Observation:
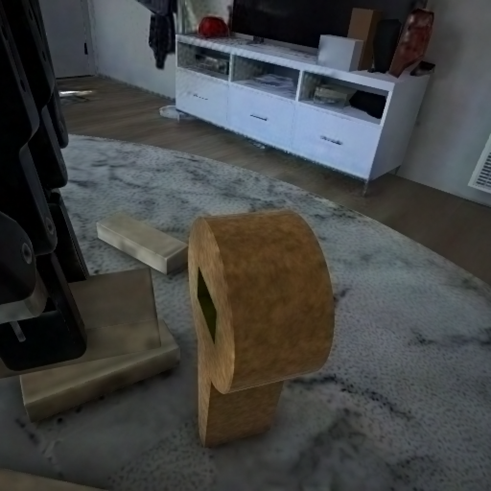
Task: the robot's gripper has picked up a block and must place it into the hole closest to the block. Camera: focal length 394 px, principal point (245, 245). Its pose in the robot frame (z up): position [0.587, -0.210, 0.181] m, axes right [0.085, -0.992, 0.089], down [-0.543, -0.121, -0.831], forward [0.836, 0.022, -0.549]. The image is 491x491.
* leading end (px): (155, 305)
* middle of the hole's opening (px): (206, 303)
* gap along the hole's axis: 17.7 mm
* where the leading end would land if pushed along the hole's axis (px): (206, 297)
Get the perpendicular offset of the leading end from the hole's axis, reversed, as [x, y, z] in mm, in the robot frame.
[0.1, 0.0, -2.8]
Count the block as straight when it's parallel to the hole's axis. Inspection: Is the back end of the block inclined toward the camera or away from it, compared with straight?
The back end is inclined 5° away from the camera.
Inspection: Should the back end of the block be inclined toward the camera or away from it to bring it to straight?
The back end should be inclined 5° toward the camera.
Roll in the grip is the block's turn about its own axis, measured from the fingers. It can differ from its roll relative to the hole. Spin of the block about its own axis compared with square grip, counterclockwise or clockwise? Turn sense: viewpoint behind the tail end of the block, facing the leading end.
clockwise
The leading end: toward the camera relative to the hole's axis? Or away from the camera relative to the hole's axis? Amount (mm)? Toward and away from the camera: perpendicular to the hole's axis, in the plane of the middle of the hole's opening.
toward, 1.9 mm
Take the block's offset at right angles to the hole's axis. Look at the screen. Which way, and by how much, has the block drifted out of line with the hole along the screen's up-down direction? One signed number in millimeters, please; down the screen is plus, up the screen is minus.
-2.0 mm
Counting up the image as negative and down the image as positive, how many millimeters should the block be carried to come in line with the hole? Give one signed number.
+2.0 mm
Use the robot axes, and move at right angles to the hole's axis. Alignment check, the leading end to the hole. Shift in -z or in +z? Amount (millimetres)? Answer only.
-z, 2.8 mm
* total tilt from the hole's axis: 5°
